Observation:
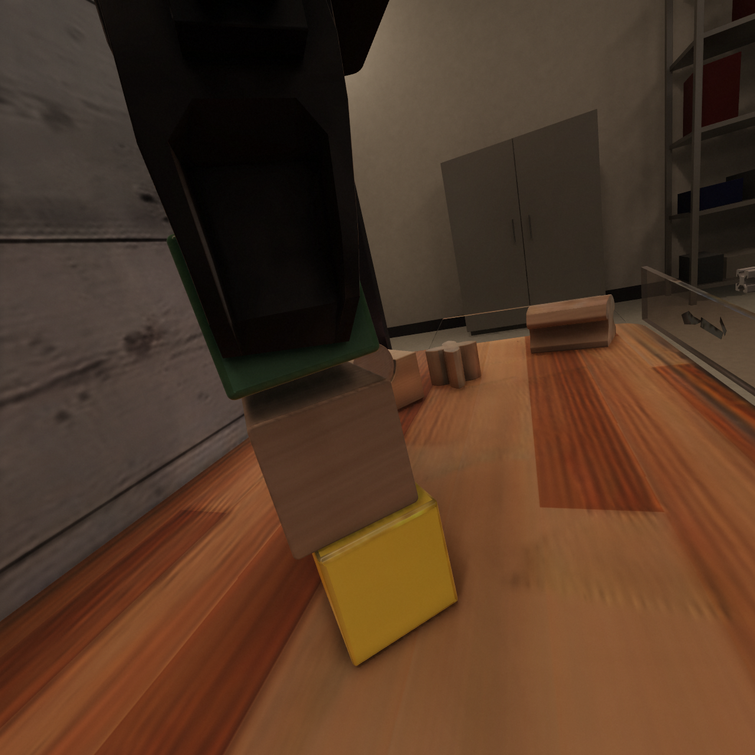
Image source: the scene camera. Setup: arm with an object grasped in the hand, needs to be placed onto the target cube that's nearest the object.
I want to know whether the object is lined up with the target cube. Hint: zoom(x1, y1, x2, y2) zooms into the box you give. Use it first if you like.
zoom(190, 290, 450, 550)
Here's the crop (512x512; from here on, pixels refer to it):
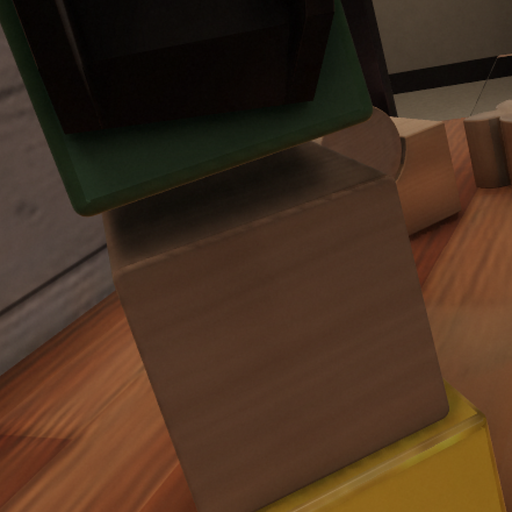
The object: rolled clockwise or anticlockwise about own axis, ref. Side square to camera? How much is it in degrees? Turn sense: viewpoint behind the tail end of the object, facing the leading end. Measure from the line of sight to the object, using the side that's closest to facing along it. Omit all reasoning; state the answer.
5° anticlockwise
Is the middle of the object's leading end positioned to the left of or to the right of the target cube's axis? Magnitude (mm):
0.2 mm left
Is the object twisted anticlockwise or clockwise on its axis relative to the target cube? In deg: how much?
2° clockwise
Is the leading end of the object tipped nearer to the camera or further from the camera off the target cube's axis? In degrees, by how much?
7° nearer
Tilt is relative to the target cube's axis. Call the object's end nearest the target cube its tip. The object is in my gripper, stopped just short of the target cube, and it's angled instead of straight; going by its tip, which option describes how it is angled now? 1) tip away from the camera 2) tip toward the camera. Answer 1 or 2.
2
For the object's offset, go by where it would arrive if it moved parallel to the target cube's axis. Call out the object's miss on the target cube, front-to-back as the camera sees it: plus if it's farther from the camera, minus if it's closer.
-2.0 mm
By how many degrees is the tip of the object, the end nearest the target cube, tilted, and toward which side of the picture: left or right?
2° to the right
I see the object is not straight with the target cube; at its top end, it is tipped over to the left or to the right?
It is tipped to the left.
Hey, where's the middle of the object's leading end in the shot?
(219, 159)
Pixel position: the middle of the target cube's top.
(230, 188)
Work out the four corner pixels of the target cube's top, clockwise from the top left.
(97, 201), (307, 134), (396, 172), (107, 273)
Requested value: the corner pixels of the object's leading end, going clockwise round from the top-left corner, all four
(93, 191), (309, 118), (381, 118), (76, 223)
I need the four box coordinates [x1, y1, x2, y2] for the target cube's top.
[97, 134, 396, 273]
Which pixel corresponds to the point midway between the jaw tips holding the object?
(189, 101)
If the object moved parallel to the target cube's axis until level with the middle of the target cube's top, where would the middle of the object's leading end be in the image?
(229, 192)
